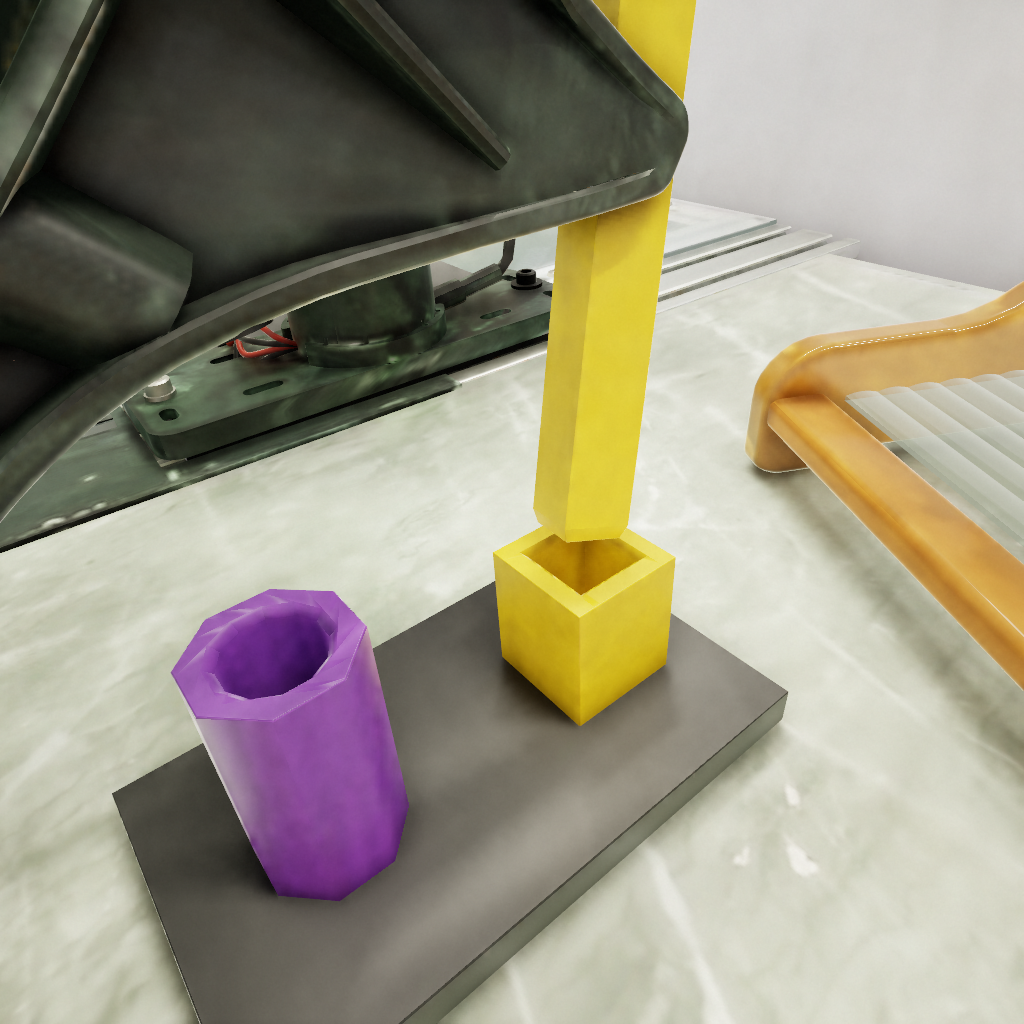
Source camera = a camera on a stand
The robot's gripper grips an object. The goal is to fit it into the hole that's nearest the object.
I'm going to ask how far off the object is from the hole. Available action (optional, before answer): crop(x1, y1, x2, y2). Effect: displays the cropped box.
crop(350, 240, 820, 710)
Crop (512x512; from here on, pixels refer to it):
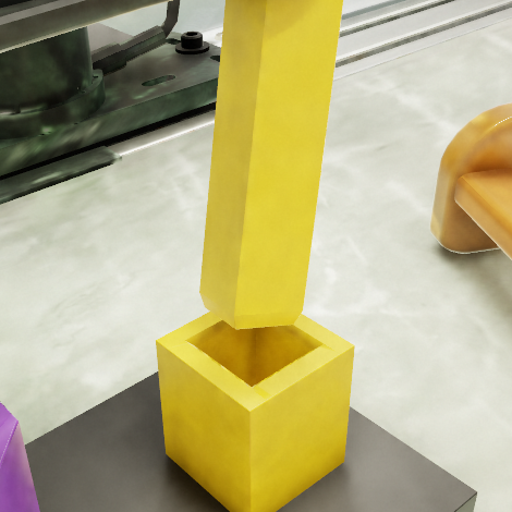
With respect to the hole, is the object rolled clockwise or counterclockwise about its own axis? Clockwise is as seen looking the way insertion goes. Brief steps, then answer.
Across its leading end, its midline runs from [216, 319] to [279, 314]
Matched to the hole, that would run from [222, 321] to [273, 311]
So it's rolled about 14° clockwise
Answer: Clockwise
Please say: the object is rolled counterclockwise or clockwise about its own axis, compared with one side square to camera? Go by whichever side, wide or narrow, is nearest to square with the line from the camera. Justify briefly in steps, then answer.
Across its leading end, its midline runs from [216, 319] to [279, 314]
Square to the camera, that would run from [213, 312] to [284, 320]
So it's rolled about 32° counterclockwise
Answer: Counterclockwise
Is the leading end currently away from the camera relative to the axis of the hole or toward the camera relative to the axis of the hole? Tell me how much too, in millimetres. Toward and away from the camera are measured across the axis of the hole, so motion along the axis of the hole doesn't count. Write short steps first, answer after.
Leading end at [248, 316], hole at [253, 342]
Gap along the axis ≈ 4.5 mm
Pushed straight in, it lands at [248, 336]
Its miss has a component of 6.1 px away from the camera
Scale that way ≈ 3.37 px/mm
Offset = 6.1 / 3.37 = 1.8 mm
Answer: Away, 1.8 mm
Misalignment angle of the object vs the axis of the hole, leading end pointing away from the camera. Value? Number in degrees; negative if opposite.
-19
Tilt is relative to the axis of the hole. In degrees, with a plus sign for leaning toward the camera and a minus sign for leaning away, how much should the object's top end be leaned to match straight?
+19°
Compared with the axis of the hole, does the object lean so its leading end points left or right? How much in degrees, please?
Left, 6 deg
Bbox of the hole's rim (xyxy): [188, 303, 320, 385]
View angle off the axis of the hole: 51 deg
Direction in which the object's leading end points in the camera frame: [-0.08, 0.95, 0.29]
